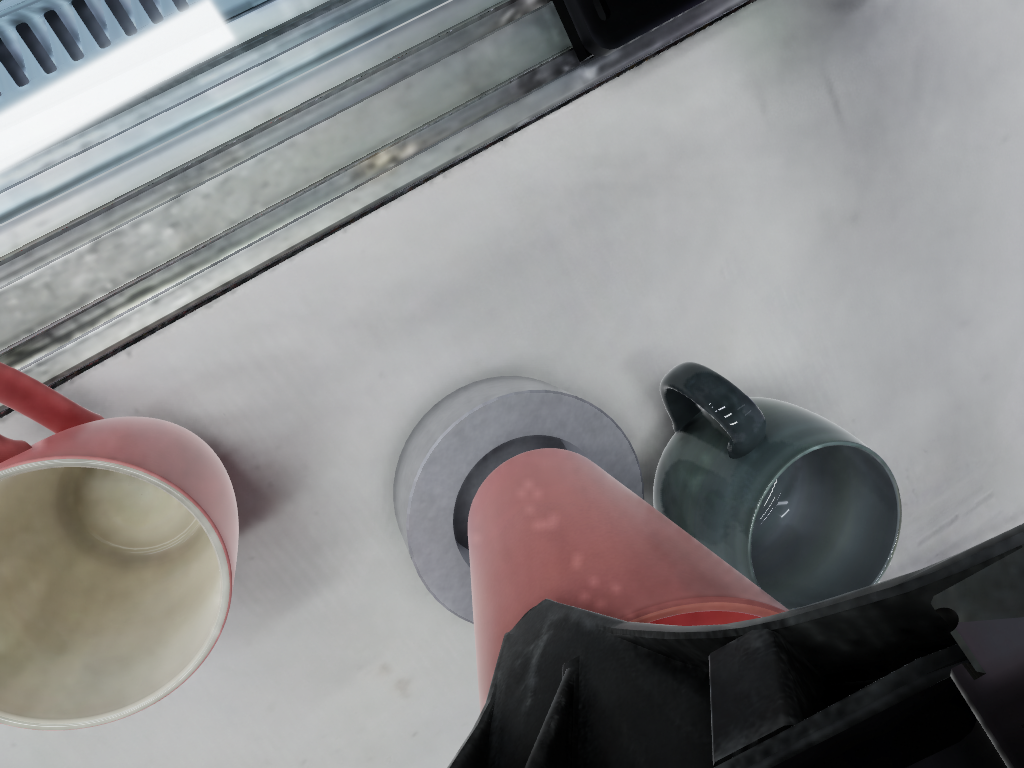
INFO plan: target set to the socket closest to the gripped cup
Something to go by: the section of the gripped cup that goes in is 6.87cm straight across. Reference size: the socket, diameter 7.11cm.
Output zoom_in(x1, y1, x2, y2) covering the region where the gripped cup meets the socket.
zoom_in(350, 340, 670, 660)
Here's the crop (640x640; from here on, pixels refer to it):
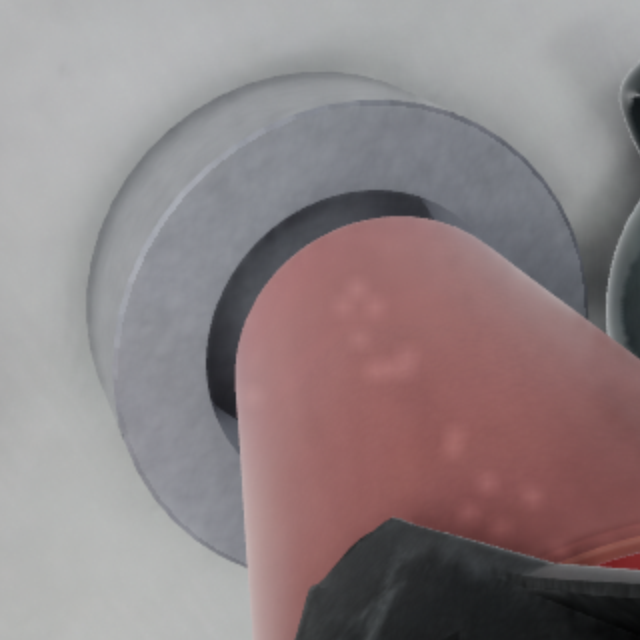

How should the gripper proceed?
Tilt the gripped cup's back end 6 degrees right and 6 degrees up in the image, pivoting on its leading end. Move the gripped cup 0.46 cm right and 0.79 cm down in the image. Then guide it straight in.
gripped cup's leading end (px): (383, 355)
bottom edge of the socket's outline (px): (363, 498)
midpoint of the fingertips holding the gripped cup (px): (443, 530)
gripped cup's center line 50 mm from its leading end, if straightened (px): (485, 457)
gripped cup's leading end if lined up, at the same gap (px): (404, 389)
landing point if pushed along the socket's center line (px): (344, 315)
